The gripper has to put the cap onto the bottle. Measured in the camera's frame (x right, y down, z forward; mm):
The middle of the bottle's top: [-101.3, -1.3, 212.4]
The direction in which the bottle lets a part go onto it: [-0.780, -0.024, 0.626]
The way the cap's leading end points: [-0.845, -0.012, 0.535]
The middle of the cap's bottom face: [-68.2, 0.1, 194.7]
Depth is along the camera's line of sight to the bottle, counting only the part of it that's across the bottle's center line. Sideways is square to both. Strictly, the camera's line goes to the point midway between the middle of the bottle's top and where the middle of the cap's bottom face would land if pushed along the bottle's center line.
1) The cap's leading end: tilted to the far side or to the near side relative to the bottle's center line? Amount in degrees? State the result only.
6° to the near side
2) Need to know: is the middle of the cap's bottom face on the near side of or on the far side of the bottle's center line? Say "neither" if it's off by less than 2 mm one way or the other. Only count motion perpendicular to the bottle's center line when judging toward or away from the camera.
Far side
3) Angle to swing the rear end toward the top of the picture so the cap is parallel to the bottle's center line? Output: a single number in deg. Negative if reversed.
-1
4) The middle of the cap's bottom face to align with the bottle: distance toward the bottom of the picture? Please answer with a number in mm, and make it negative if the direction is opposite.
0
